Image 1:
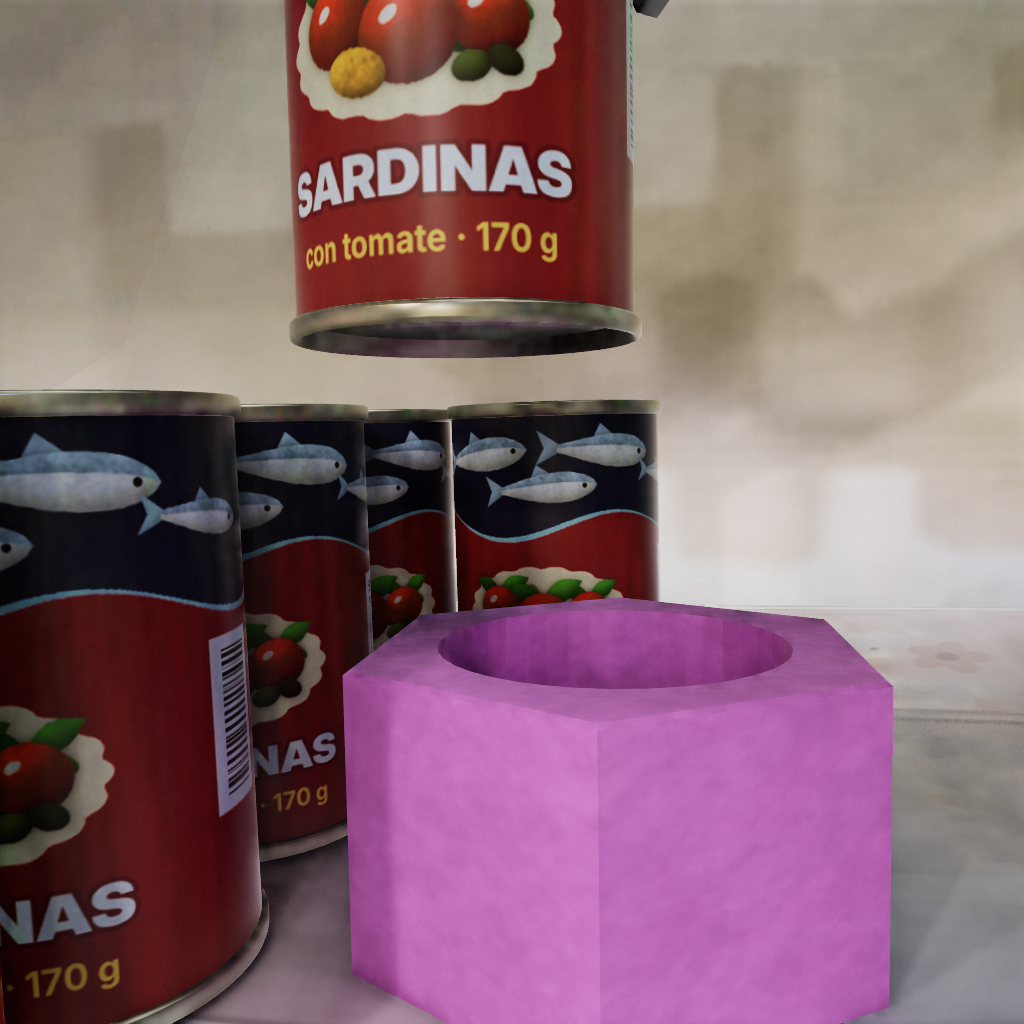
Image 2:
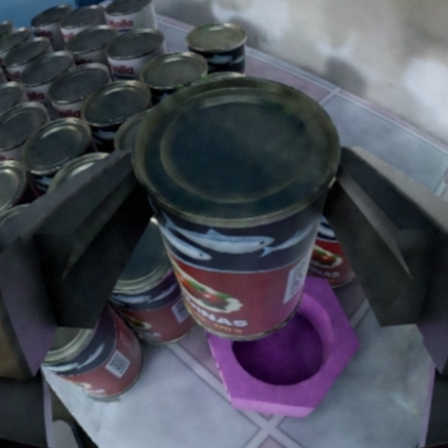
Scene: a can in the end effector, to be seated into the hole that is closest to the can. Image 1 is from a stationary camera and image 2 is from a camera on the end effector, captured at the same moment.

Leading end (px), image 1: (467, 343)
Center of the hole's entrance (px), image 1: (611, 642)
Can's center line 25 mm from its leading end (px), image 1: (463, 181)
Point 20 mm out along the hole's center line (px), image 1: (610, 522)
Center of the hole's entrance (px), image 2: (282, 334)
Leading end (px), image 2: (242, 282)
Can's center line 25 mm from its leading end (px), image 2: (241, 254)
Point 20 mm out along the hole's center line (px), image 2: (285, 322)
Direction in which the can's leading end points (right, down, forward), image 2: [0.02, 0.56, 0.83]
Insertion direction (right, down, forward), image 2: [0.01, 0.56, 0.83]
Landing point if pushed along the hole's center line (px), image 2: (243, 320)
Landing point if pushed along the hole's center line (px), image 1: (473, 649)

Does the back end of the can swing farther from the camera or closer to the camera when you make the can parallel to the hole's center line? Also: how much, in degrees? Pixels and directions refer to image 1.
1 degree farther

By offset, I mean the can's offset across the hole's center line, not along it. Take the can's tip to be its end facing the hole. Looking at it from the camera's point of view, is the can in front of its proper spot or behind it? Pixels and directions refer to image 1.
front
